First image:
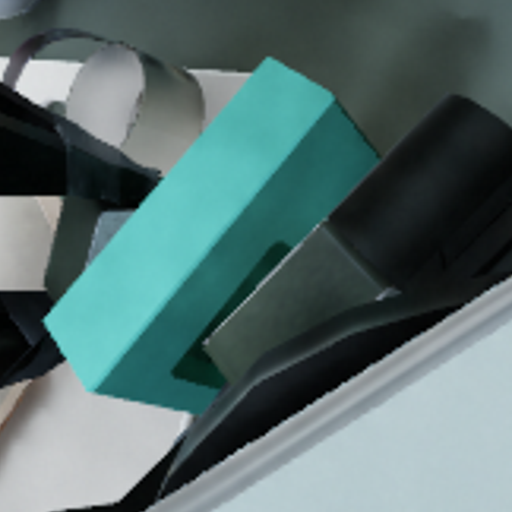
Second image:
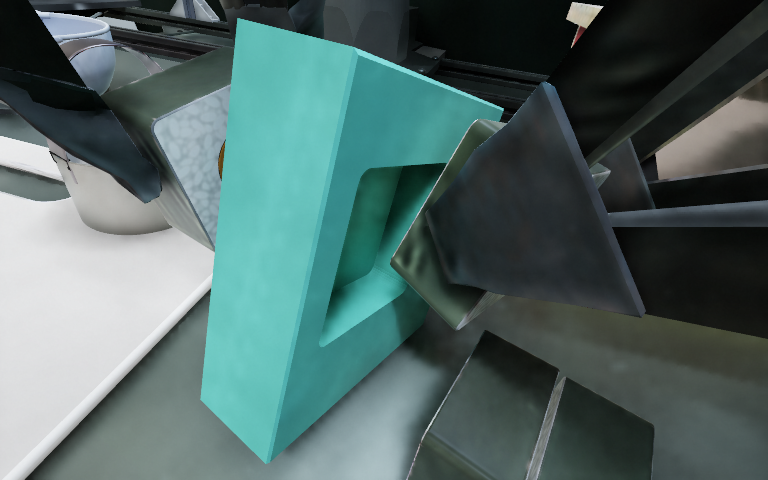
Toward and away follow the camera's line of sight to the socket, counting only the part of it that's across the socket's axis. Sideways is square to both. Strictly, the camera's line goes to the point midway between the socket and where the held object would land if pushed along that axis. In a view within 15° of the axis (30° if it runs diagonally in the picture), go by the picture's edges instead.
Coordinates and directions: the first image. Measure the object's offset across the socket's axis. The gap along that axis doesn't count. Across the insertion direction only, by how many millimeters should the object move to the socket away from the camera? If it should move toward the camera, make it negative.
+17 mm
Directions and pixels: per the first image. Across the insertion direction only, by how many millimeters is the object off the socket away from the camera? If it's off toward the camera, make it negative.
-17 mm
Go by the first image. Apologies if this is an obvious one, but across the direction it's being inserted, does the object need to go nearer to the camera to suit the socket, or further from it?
further
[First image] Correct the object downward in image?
Yes
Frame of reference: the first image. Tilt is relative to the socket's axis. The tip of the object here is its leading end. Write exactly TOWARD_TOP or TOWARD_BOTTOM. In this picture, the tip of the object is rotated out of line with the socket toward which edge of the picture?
TOWARD_TOP
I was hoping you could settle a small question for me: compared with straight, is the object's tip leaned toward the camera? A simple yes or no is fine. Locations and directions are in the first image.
Yes
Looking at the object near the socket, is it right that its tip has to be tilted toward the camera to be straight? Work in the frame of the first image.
No
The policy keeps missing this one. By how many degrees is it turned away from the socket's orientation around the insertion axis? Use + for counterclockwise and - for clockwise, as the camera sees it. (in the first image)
3°
